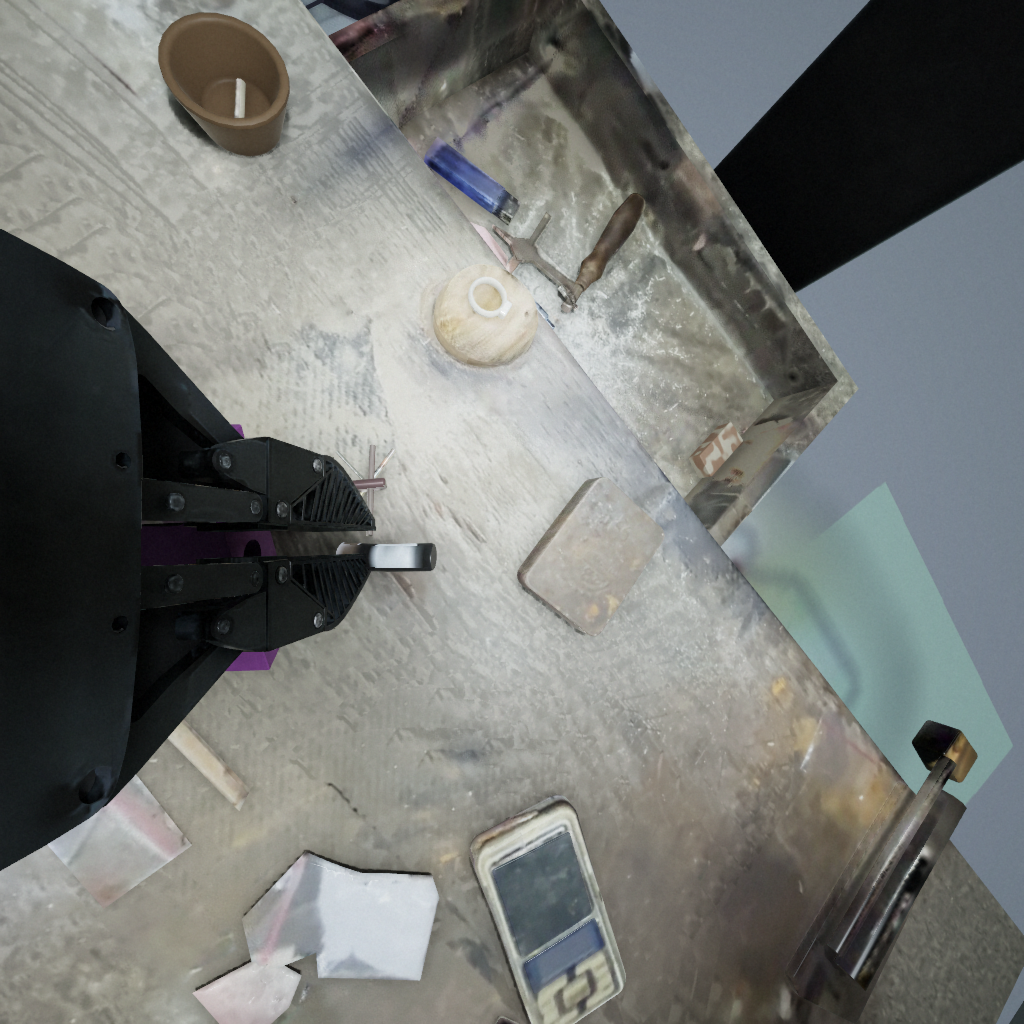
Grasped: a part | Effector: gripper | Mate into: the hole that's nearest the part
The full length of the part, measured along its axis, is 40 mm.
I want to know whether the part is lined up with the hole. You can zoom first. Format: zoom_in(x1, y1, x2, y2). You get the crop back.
zoom_in(200, 440, 470, 710)
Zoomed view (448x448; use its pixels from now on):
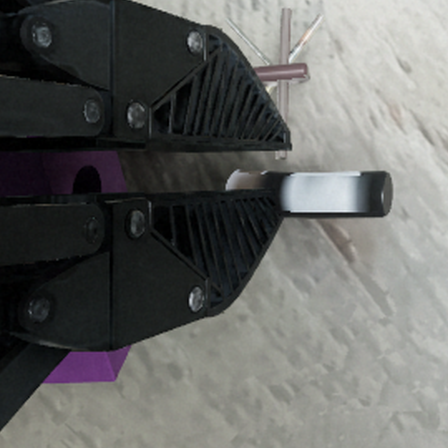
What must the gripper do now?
Tilt the part's back end 15 deg to the far side, pivoting on its leading end. Move the part 6 mm to the near side. Then push it straight in.
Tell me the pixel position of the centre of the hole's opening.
(87, 193)
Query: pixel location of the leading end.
(234, 192)
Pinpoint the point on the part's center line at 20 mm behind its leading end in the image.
(309, 193)
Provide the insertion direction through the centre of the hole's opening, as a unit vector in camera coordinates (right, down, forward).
[-1.00, 0.00, -0.09]
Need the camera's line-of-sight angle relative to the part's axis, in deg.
60 deg
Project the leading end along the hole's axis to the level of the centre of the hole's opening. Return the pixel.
(98, 193)
